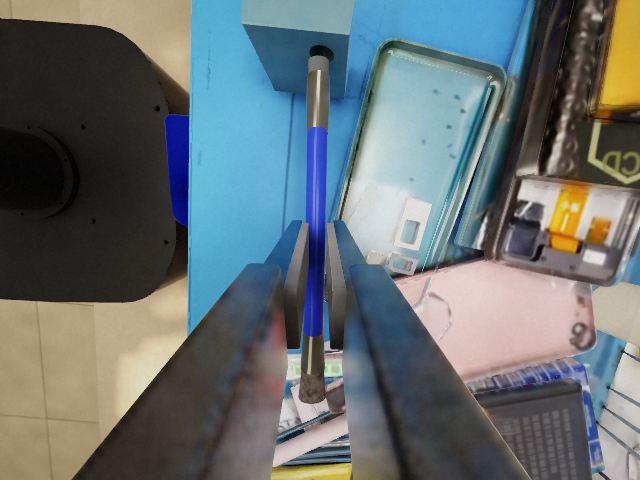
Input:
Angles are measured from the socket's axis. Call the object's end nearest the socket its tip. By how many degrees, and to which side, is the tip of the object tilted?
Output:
7° to the left

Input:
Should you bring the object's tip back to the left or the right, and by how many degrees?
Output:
The right, 7°

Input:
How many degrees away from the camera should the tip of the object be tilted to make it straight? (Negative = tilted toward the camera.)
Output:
-3°

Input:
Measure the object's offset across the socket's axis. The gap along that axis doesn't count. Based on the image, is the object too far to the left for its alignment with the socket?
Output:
Yes

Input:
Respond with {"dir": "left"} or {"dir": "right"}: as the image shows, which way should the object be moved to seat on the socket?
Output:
{"dir": "right"}

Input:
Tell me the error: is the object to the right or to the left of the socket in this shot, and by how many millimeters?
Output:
To the left, 0.8 millimeters

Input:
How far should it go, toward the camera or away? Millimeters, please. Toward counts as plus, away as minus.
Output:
-6.6 mm
